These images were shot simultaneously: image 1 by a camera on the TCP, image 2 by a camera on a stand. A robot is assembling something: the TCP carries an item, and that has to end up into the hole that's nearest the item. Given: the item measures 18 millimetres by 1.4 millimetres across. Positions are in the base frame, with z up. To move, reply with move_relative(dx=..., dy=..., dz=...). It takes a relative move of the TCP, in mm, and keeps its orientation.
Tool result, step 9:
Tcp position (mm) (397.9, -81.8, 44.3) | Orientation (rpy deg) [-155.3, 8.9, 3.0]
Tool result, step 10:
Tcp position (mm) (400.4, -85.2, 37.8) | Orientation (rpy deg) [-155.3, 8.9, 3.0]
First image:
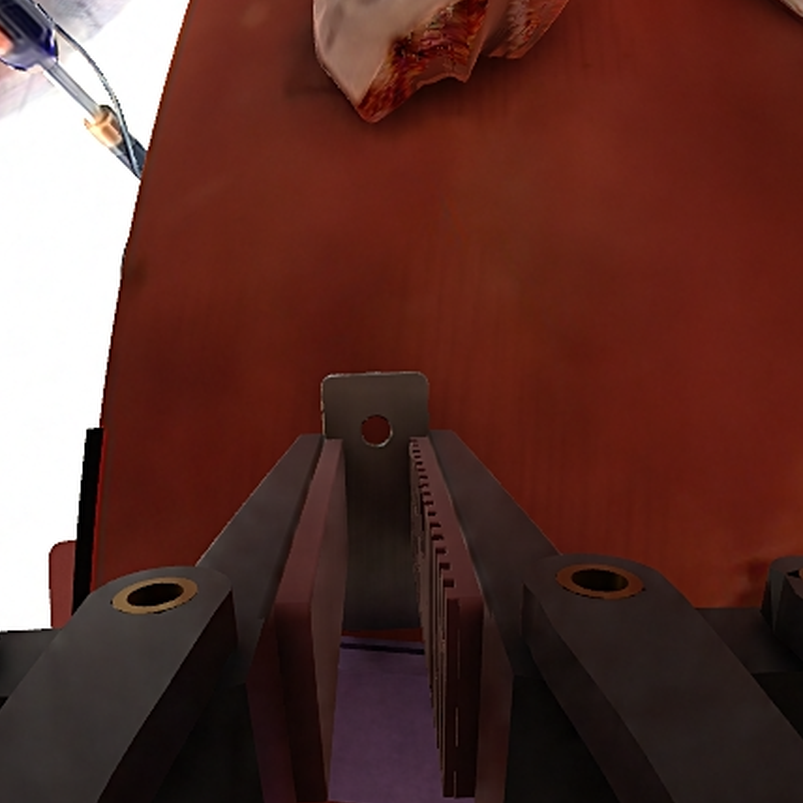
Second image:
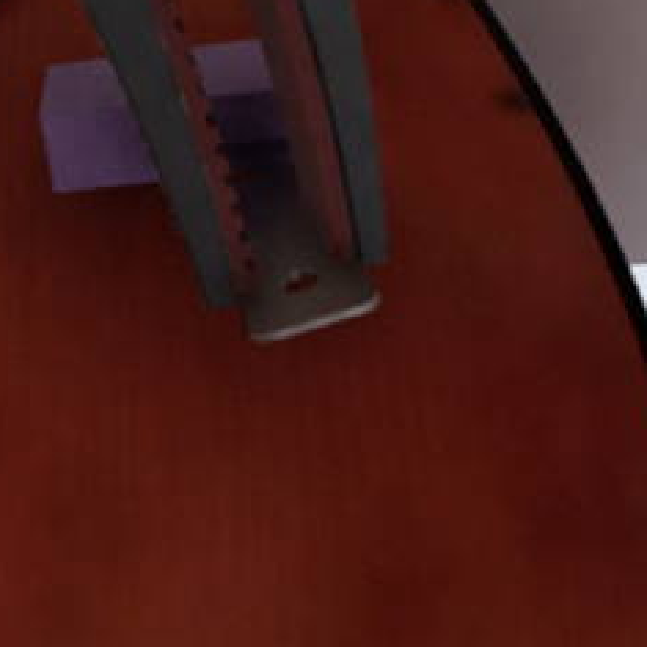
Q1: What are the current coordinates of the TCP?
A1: (400.4, -85.2, 37.8)
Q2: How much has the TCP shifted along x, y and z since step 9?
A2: (2.5, -3.4, -6.5)
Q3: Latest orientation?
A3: [-155.3, 8.9, 3.0]
